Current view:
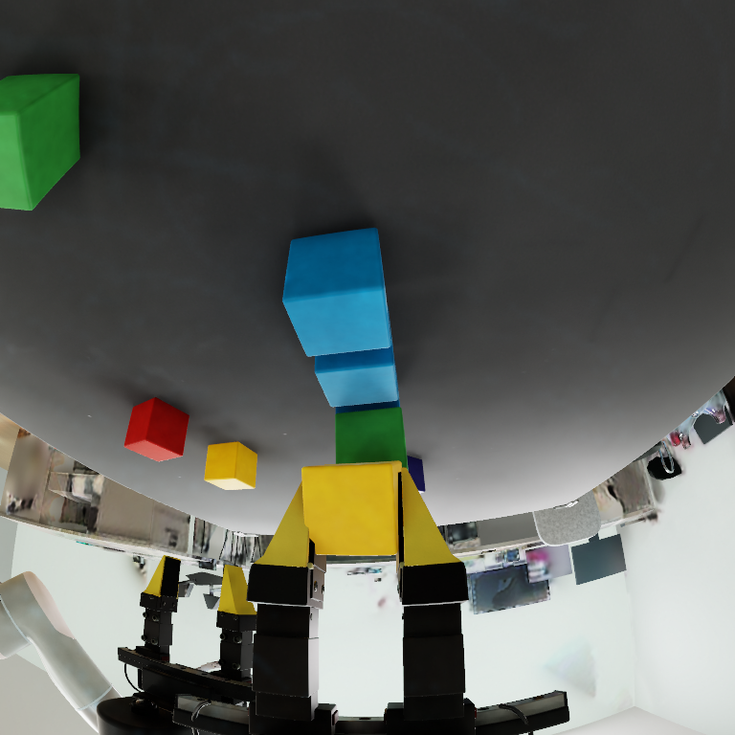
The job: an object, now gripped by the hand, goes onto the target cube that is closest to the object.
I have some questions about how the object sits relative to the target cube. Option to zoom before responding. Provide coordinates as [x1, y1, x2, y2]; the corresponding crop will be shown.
[200, 280, 490, 570]
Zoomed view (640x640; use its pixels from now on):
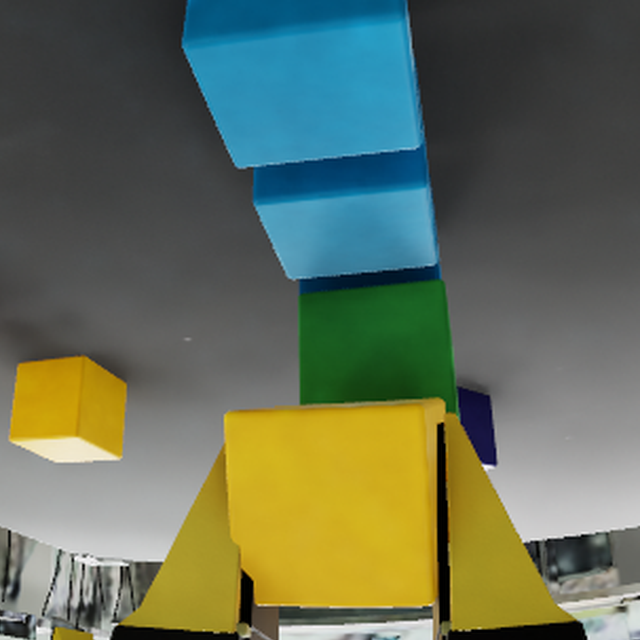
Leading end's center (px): (342, 404)
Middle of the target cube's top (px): (351, 237)
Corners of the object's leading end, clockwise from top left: (221, 411), (280, 405), (444, 397), (423, 402)
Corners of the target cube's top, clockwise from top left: (250, 202), (429, 183), (438, 267), (287, 282)
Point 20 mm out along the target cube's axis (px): (355, 339)
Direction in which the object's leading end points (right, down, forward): [-0.06, -0.97, 0.23]
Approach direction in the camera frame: [-0.05, -0.84, 0.54]
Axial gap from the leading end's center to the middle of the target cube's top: 33 mm
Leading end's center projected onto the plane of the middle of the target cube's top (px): (336, 229)

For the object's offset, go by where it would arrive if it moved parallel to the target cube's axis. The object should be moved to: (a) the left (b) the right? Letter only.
b

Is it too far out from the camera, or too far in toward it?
Too far in toward the camera, 3 mm.

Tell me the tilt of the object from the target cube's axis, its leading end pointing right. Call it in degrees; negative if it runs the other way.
-1

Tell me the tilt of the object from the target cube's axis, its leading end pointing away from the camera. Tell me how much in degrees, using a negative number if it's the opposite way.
-20

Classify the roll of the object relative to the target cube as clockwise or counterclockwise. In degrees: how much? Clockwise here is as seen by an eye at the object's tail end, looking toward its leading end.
Counterclockwise, 5°

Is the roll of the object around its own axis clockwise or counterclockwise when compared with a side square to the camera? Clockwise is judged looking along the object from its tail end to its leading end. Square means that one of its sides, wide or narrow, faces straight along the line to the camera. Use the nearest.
Counterclockwise
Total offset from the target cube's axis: 4 mm
